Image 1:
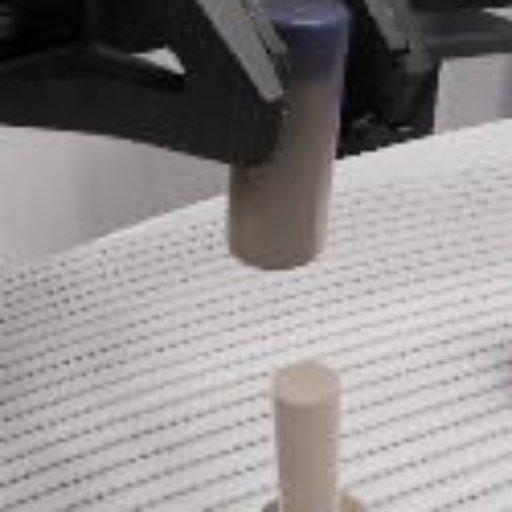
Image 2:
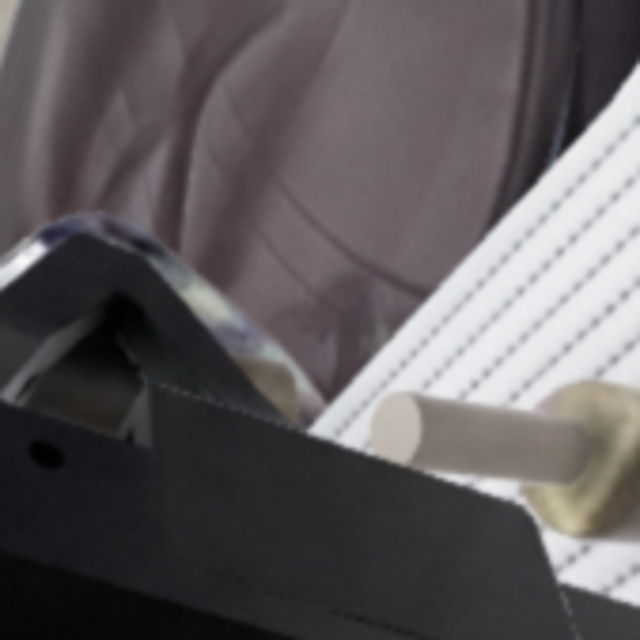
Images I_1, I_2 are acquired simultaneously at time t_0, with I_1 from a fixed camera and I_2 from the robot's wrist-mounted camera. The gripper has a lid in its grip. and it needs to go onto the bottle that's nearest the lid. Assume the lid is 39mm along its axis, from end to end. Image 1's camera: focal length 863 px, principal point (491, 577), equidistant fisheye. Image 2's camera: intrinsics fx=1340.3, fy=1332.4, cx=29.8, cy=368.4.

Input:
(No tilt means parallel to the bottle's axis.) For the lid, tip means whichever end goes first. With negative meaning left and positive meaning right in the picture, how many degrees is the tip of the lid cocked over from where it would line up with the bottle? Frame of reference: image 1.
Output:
-3.5°
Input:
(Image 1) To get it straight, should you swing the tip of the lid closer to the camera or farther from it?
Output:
closer
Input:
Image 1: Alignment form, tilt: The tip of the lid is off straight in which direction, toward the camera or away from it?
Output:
The tip is off straight by 6.0° away from the camera.
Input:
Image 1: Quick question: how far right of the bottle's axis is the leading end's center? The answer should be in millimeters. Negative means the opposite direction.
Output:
-5
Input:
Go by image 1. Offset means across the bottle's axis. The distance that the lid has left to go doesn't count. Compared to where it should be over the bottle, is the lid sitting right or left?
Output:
left
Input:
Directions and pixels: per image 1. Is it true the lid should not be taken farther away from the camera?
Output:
Yes
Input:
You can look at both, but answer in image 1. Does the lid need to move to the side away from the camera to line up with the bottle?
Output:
No
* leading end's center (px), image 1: (276, 244)
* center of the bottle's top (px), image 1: (305, 382)
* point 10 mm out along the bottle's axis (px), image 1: (305, 333)
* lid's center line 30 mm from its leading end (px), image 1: (290, 63)
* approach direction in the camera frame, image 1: [-0.13, 0.63, 0.76]
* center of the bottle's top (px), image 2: (394, 429)
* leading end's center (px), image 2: (271, 416)
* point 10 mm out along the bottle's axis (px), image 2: (340, 422)
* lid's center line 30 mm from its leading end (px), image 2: (76, 373)
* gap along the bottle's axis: 26 mm
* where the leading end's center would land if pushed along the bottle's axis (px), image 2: (415, 434)
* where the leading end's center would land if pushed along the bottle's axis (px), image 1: (279, 377)
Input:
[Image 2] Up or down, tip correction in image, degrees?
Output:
Up 4.7°
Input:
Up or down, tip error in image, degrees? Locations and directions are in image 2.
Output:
Down 4.7°
